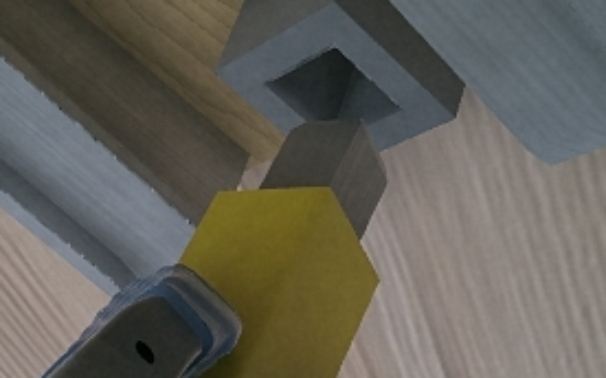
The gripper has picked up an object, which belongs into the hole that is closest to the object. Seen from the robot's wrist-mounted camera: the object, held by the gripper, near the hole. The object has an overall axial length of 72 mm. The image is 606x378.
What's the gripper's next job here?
Tilt the object's rear end 7° to the right, pivoting on its leading end. Turn it 19° anticlockwise, as seen from its rear end. Move the object 4.4 mm to the left and 3.1 mm away from the viewer. Then guide it straight in.
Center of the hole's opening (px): (331, 96)
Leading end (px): (345, 143)
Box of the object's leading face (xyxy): [301, 113, 390, 170]
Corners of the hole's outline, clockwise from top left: (266, 83), (332, 47), (398, 108), (330, 140)
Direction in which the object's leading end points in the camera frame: [0.41, -0.76, 0.51]
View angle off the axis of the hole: 49°
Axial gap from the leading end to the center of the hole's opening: 10.5 mm
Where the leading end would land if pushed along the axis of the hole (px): (362, 92)
